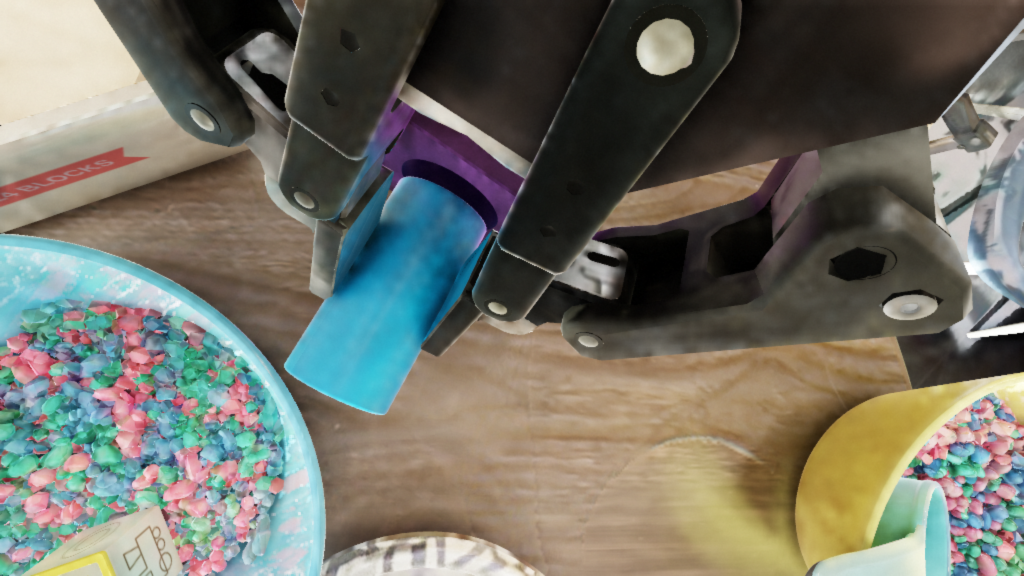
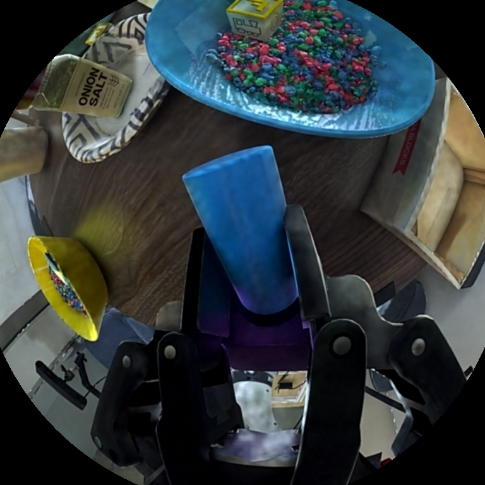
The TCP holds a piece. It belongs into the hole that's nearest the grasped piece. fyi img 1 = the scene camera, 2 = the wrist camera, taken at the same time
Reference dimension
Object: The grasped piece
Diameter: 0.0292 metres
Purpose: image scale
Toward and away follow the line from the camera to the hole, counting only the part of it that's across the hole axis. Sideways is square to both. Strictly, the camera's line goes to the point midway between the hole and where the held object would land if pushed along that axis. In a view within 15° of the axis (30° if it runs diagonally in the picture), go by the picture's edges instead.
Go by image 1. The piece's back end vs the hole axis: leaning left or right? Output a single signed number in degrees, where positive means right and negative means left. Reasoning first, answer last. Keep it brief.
Leading end at (443, 206)
50 mm back along its center line: (355, 357)
If it were straight, that would be at (351, 356)
The difference has a component of 3.9 px right
At about 3.82 px/mm, that's 3.9 / 3.82 = 1.0 mm
Its back end leans asin(1.0 / 50) = 1° that way, so its leading end points left
Answer: +1
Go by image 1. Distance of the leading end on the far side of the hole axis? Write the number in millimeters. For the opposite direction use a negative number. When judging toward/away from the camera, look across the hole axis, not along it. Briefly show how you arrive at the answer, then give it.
Image 1: leading end at (443, 206), hole at (449, 197)
Image 2: leading end at (269, 288), hole at (270, 296)
Let g be the gap along the axis, d the offset away from image 1's camera, and s the offset to the right in image 1
s ≈ 0.0 mm
In image 1 it looks 3.3 mm out along the axis: 0.92 g + 0.39 d = 3.3
In image 2 it looks 3.6 mm out along the axis: 0.6 g + 0.77 d + 0.21 s = 3.6
Solving: g = 2.4 mm, d = 2.8 mm
Answer: +2.8
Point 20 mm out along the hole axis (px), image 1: (415, 253)
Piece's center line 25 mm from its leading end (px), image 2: (256, 247)
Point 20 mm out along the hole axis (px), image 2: (261, 267)
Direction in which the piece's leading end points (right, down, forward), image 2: [0.30, 0.80, 0.52]
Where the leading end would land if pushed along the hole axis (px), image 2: (270, 291)
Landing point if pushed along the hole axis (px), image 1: (447, 200)
